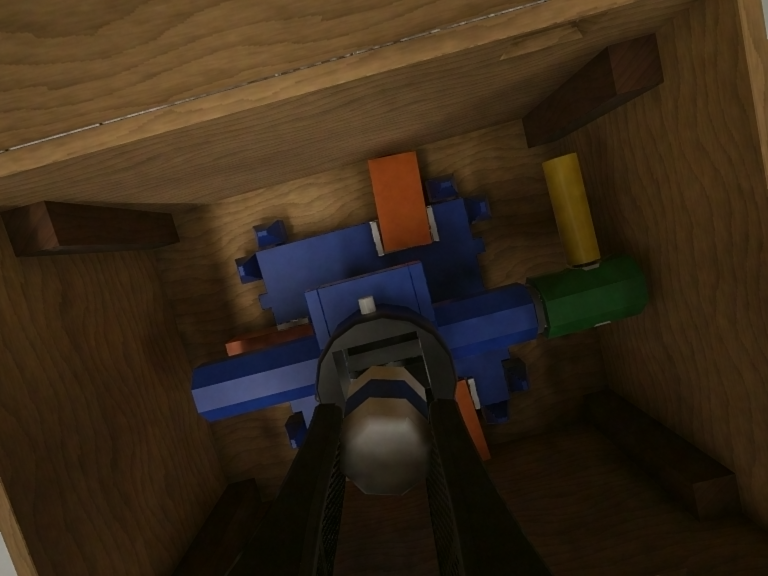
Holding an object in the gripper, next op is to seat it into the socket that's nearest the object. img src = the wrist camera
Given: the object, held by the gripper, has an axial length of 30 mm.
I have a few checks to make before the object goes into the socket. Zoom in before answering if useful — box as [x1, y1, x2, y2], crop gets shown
[280, 300, 480, 500]
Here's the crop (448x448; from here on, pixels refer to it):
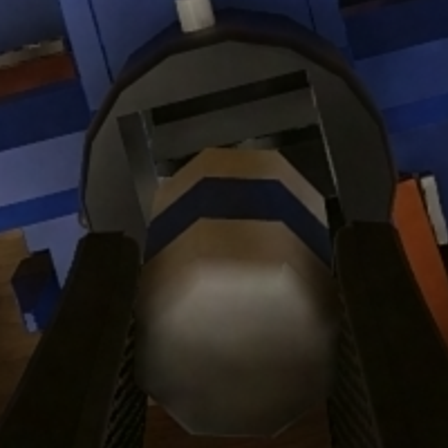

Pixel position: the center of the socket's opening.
(238, 192)

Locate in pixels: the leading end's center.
(238, 217)

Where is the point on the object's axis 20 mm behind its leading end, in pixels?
(237, 305)

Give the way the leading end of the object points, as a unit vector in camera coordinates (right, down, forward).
[0.01, -0.27, 0.96]

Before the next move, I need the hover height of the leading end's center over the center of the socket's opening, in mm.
9.0

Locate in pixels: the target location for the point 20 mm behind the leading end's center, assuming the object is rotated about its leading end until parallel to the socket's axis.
(239, 281)

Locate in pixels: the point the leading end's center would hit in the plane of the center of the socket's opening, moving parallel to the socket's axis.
(237, 195)

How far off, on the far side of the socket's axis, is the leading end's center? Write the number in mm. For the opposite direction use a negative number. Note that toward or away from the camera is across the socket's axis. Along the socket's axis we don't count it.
+0.4

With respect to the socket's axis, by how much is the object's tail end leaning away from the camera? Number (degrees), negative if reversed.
+9

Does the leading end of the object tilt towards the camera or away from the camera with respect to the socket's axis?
towards
